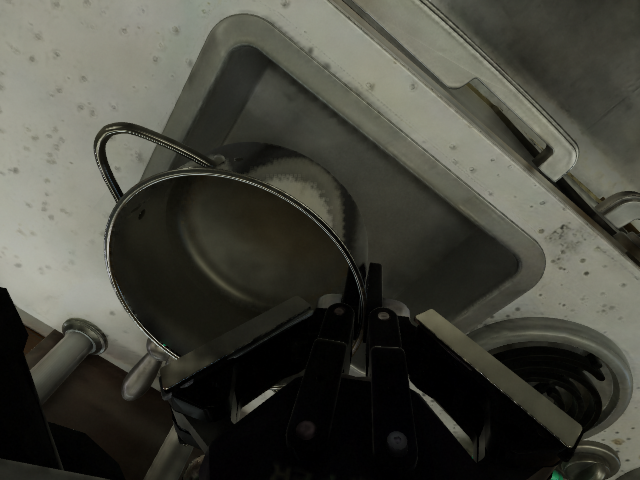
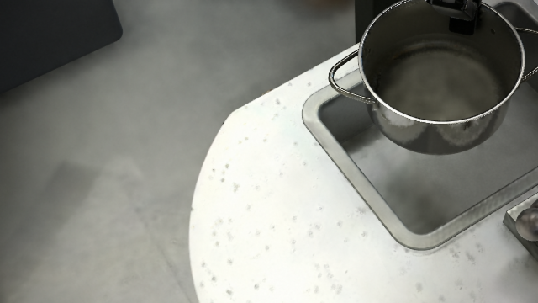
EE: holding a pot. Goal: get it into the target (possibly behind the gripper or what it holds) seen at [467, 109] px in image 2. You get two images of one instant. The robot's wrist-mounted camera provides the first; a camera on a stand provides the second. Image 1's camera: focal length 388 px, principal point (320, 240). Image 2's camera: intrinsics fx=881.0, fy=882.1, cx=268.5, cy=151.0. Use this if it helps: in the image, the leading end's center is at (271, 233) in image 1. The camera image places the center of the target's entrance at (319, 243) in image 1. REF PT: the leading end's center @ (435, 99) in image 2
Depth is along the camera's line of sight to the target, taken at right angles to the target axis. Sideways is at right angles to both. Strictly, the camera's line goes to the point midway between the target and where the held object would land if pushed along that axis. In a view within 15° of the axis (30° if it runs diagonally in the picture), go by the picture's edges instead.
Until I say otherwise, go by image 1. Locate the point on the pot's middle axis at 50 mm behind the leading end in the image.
(240, 283)
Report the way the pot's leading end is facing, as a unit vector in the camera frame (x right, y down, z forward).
[0.21, -0.51, 0.84]
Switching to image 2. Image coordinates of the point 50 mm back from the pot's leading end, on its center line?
(439, 63)
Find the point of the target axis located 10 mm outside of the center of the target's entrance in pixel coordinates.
(468, 102)
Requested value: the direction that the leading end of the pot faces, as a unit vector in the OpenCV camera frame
[0.10, 0.52, 0.85]
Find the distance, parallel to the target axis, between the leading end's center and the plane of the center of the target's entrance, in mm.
33.4 mm
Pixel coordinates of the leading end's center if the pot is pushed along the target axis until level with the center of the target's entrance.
(433, 122)
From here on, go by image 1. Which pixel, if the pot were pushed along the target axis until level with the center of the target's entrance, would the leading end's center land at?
(286, 209)
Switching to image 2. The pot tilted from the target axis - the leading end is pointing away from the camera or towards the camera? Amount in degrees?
Away, 1.2 deg
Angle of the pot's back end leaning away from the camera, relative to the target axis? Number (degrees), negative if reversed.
-1.2
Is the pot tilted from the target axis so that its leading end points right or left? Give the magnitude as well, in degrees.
Left, 0.2 deg
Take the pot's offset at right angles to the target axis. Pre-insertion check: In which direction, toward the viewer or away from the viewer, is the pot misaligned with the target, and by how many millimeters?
Toward the viewer, 18.2 mm
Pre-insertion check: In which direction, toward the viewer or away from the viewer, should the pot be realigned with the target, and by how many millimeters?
Away from the viewer, 18.2 mm
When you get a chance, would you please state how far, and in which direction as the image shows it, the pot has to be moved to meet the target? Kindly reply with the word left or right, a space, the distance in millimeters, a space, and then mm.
right 28.0 mm
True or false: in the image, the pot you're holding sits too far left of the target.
True
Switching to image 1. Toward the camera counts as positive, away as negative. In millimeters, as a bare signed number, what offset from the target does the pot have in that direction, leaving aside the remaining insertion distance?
13.1
